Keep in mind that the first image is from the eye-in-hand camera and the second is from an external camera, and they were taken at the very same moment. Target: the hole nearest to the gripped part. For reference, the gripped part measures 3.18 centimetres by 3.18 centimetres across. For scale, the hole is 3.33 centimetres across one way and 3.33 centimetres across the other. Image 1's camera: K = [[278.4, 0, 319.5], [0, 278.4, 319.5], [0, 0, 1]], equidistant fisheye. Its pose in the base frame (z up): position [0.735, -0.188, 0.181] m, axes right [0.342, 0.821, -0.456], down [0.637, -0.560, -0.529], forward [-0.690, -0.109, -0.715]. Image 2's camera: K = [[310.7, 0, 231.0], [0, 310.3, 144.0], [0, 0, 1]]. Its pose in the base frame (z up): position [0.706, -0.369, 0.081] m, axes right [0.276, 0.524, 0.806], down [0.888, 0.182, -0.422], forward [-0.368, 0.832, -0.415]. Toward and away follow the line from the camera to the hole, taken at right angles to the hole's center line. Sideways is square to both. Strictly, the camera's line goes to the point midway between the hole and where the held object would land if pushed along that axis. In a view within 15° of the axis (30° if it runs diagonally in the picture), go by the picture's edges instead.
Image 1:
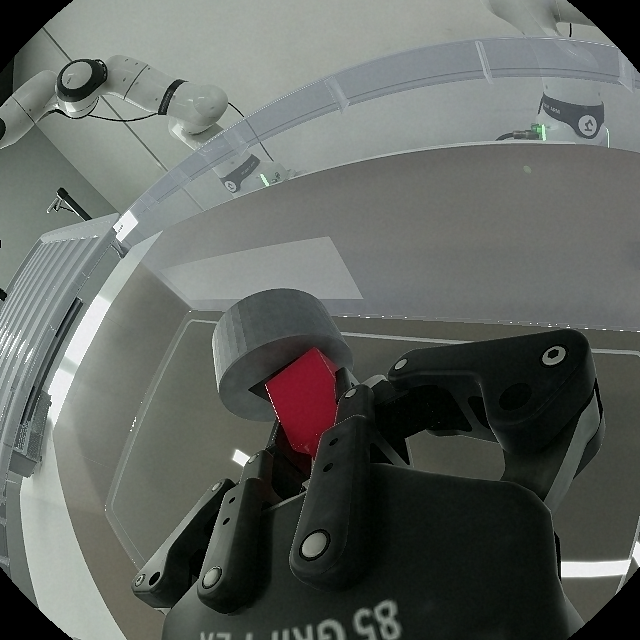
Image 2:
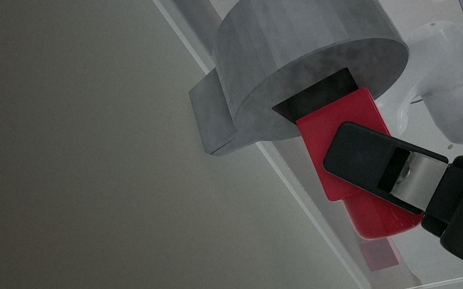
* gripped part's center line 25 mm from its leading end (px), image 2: [360, 161]
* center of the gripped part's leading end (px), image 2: [337, 111]
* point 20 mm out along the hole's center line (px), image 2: [336, 140]
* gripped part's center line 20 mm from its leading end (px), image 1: [321, 408]
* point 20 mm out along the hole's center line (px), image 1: [300, 416]
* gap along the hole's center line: 4.0 mm
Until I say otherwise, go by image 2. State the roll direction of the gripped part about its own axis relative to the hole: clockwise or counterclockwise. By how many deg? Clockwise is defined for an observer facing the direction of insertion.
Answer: 1.5 degrees counterclockwise
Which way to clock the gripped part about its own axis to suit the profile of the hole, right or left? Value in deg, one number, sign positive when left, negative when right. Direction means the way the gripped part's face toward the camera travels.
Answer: -1.5
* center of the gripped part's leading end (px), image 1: [305, 377]
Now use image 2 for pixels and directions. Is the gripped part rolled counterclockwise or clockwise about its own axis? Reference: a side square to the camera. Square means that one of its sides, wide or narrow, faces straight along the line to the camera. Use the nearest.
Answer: counterclockwise
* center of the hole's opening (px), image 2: [318, 100]
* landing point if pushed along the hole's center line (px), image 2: [333, 104]
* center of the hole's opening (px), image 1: [289, 385]
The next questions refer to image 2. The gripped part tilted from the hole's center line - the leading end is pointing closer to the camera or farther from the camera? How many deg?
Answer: 3.9 degrees closer
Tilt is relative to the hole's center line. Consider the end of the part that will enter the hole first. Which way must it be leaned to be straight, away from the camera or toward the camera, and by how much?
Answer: Away from the camera, 3.9°
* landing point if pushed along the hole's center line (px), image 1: [303, 371]
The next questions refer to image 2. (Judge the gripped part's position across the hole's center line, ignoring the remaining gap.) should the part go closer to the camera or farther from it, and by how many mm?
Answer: closer to the camera, 11.2 mm
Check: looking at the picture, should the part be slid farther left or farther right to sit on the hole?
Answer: Farther left
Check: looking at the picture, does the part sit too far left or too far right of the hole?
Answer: Too far right
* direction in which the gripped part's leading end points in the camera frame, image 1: [-0.40, -0.61, 0.68]
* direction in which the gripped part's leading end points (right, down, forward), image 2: [-0.30, -0.90, 0.30]
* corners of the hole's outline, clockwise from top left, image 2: [270, 108], [346, 66], [362, 94], [297, 126]
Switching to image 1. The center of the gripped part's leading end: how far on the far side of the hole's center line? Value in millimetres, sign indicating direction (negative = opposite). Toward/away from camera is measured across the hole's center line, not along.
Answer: -7.9
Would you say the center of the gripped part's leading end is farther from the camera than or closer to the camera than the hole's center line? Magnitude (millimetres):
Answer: 7.9 mm closer
